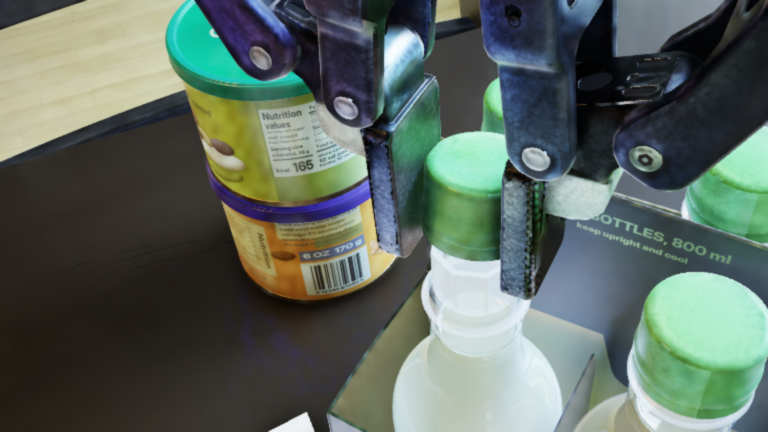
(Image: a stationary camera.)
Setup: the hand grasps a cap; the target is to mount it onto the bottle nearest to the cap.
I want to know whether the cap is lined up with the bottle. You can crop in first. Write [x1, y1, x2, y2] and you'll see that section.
[340, 130, 550, 340]
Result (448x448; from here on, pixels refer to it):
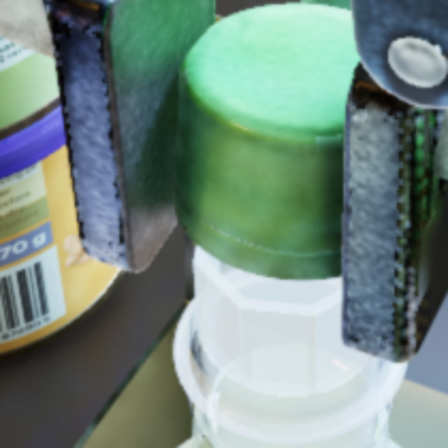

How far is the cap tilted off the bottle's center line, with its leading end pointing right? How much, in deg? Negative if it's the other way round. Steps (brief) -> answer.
Leading end at (294, 201)
10 mm back along its center line: (299, 125)
If it were straight, that would be at (293, 134)
The difference has a component of 5.7 px right
At about 9.82 px/mm, that's 5.7 / 9.82 = 0.6 mm
Its back end leans asin(0.6 / 10) = 3° that way, so its leading end points left
Answer: -3

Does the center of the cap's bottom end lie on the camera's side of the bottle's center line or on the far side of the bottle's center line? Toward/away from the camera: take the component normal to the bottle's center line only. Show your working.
Leading end at (294, 201), bottle at (288, 243)
Gap along the axis ≈ 3.1 mm
Pushed straight on, it lands at (294, 221)
Its miss has a component of 21.8 px away from the camera
Scale that way ≈ 6.93 px/mm
Offset = 21.8 / 6.93 = 3.1 mm
Answer: far side

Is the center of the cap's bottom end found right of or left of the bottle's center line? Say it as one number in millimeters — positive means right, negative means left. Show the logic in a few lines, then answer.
Leading end at (294, 201), bottle at (288, 243)
Gap along the axis ≈ 3.1 mm
Pushed straight on, it lands at (294, 221)
Its miss has a component of 5.5 px right
Scale that way ≈ 9.41 px/mm
Offset = 5.5 / 9.41 = 0.6 mm
Answer: 0.6

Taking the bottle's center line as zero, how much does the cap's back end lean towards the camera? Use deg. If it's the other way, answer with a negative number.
-8

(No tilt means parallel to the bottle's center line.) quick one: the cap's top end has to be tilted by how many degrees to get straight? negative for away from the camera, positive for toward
+8°

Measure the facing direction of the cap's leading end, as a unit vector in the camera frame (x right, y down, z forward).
[0.02, 0.78, 0.62]

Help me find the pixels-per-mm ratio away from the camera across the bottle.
7.0

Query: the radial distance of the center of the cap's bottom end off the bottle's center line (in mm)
3.2 mm
